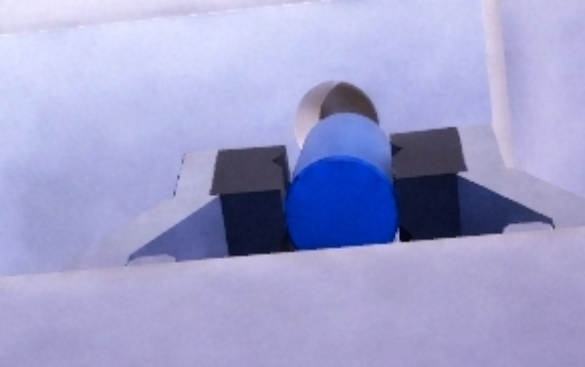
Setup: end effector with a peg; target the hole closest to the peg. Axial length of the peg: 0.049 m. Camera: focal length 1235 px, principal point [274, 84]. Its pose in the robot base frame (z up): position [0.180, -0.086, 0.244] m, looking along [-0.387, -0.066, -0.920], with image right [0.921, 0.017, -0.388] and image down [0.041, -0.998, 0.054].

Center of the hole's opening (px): [335, 126]
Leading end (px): [346, 157]
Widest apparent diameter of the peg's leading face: 91 px
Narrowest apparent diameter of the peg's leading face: 89 px
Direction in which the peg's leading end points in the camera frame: [0.07, -0.10, 0.99]
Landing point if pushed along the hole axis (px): [389, 143]
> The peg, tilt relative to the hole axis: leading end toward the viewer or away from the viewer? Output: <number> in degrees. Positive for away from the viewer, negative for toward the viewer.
17
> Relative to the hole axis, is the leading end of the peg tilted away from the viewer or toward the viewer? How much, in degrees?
17° away
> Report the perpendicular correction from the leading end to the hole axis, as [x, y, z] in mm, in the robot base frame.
[-11.0, 2.7, 0.0]
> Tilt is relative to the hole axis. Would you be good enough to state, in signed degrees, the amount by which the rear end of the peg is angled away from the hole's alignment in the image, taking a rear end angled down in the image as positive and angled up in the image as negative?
+7°
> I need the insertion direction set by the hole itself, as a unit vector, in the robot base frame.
[0.00, 0.00, -1.00]
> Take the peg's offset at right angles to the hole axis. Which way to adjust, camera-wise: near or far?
Far.
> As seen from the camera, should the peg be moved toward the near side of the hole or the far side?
far
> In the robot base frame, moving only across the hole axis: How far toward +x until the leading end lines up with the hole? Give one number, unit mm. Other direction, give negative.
-11
